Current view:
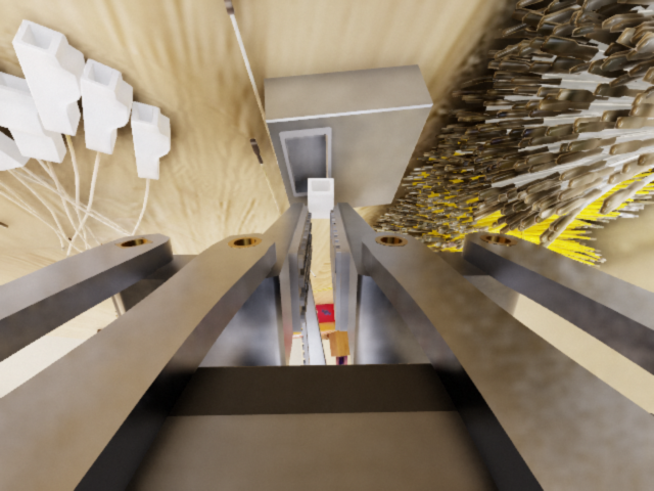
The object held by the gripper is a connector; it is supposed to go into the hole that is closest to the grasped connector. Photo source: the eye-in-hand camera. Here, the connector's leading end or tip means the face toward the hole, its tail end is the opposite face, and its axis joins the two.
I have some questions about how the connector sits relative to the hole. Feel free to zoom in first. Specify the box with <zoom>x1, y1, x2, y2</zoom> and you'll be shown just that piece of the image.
<zoom>250, 100, 410, 260</zoom>
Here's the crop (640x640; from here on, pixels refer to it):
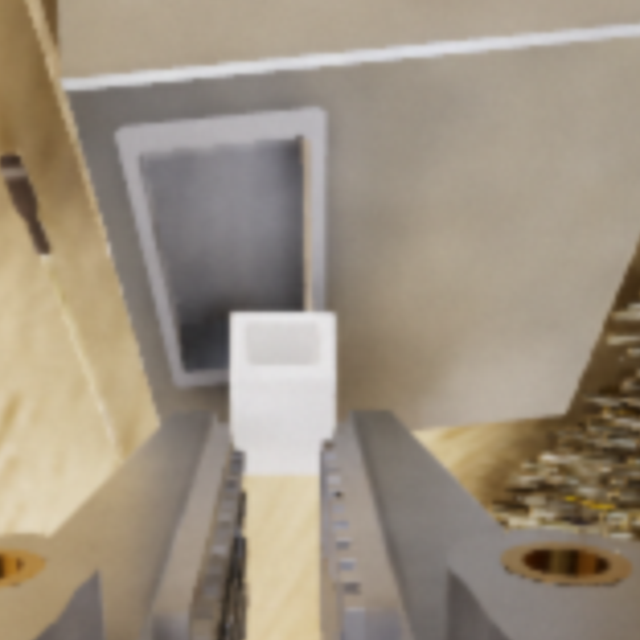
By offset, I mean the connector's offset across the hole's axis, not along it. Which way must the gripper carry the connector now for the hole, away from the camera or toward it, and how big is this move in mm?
Toward the camera, 13.7 mm.
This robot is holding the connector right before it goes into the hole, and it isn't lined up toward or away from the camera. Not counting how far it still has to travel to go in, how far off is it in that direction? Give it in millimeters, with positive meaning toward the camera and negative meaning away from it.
-13.7 mm
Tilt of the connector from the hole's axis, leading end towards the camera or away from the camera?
towards
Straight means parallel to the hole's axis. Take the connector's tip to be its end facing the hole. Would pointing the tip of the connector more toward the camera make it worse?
Yes
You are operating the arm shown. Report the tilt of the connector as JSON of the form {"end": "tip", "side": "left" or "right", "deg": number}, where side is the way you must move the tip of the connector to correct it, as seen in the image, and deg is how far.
{"end": "tip", "side": "left", "deg": 6}
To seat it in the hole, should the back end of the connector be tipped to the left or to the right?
right
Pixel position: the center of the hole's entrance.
(237, 271)
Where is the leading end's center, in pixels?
(282, 372)
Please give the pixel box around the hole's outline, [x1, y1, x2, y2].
[135, 135, 313, 372]
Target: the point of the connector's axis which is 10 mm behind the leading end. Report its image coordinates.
(282, 461)
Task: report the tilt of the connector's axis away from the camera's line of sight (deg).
65
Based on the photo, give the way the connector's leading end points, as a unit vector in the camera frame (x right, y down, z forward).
[-0.01, -0.97, 0.24]
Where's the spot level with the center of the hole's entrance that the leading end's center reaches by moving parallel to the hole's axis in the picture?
(279, 352)
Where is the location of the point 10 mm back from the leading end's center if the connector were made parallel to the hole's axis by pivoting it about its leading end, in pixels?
(293, 454)
